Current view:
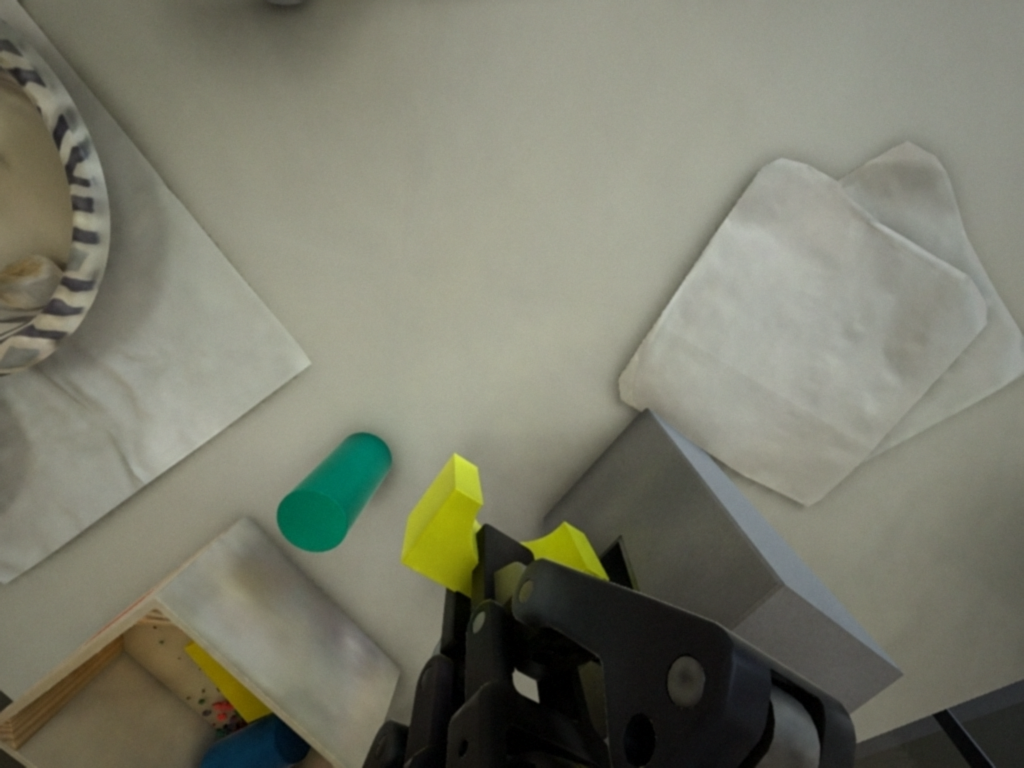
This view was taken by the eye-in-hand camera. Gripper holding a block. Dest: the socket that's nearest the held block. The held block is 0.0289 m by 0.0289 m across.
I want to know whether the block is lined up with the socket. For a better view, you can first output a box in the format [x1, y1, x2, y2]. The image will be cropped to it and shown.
[350, 360, 700, 710]
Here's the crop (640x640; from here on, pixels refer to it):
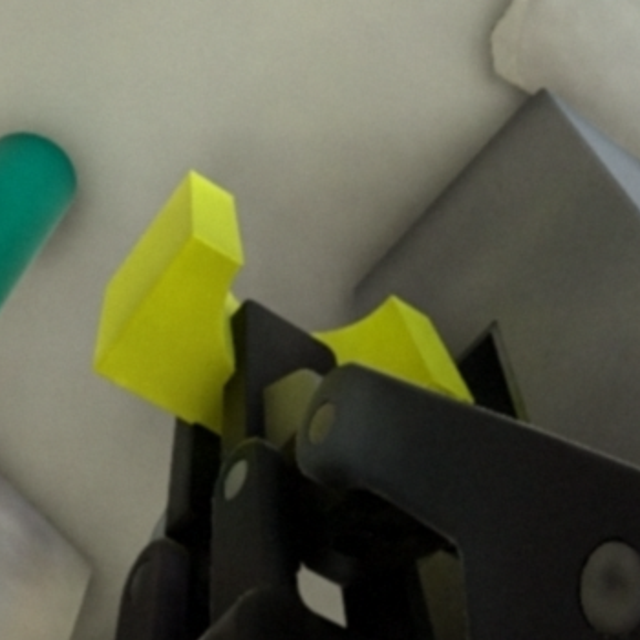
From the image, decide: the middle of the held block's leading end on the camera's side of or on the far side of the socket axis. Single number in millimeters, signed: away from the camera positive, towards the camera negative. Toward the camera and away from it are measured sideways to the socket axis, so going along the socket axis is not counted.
8.0
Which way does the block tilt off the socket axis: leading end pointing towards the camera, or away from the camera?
Away
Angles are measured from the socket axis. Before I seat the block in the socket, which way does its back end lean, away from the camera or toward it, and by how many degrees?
Toward the camera, by 5.0 degrees.
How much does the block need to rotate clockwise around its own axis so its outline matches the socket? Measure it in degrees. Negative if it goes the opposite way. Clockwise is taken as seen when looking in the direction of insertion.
9.1
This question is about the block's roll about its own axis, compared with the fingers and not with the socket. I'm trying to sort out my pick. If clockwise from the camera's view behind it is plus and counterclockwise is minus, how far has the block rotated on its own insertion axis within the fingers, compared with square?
-7.5°
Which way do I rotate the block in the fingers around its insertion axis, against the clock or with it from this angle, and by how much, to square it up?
With the clock, 7.5°
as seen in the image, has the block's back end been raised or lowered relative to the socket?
it's been lowered.
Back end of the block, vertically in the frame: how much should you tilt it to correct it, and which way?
3.7°, up
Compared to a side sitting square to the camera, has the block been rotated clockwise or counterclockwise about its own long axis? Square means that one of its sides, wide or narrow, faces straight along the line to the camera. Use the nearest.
Clockwise
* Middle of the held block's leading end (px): (404, 412)
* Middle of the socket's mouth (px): (449, 442)
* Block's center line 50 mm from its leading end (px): (193, 289)
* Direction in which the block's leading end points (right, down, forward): [0.80, 0.55, 0.23]
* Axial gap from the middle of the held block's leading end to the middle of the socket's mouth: 6.7 mm
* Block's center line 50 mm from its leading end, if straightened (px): (198, 270)
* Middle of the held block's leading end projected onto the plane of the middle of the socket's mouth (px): (431, 430)
